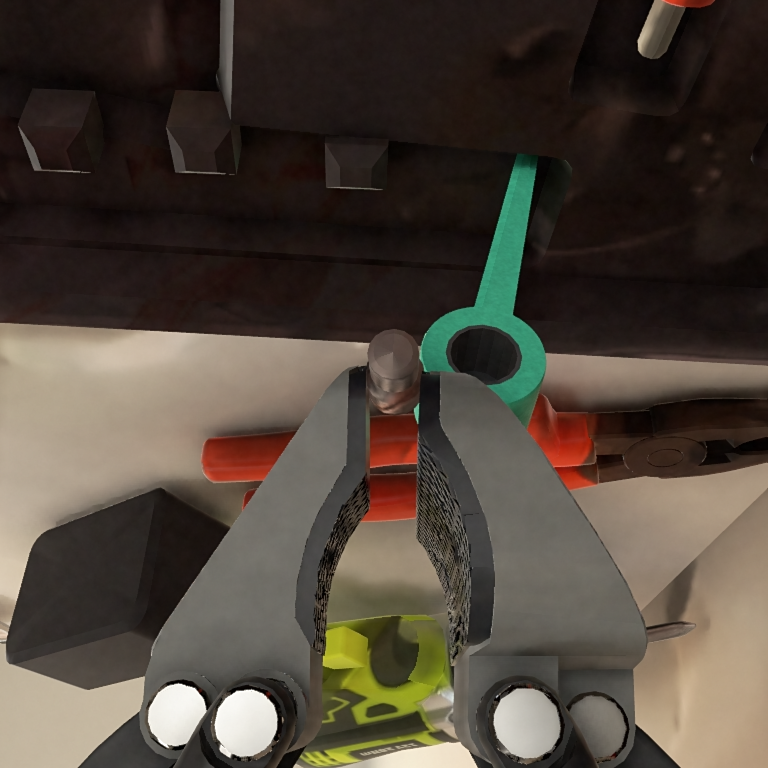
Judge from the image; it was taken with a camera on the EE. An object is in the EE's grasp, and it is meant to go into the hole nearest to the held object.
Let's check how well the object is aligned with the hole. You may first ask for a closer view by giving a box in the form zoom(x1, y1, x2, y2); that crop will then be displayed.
zoom(180, 200, 580, 600)
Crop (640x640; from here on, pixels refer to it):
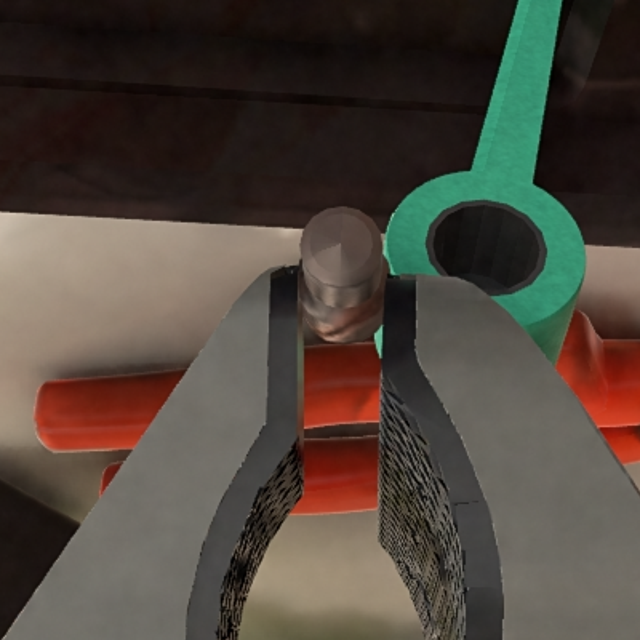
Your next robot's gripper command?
Swing the object's rear end 21° to the far side, pivoting on its leading end. Shift the object 13.2 mm right and 11.0 mm to the far side. Then push it straight in.
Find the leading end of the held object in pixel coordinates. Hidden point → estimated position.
(345, 302)
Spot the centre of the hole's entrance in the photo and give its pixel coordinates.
(486, 246)
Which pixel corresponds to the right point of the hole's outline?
(540, 255)
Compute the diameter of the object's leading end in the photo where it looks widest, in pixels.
91 px
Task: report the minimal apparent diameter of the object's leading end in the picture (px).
86 px
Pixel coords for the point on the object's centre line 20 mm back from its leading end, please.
(341, 244)
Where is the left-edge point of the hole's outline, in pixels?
(432, 238)
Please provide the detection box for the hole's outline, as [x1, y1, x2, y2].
[432, 204, 540, 290]
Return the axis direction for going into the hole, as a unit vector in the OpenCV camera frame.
[-0.05, 0.58, 0.81]
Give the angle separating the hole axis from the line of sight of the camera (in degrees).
39°
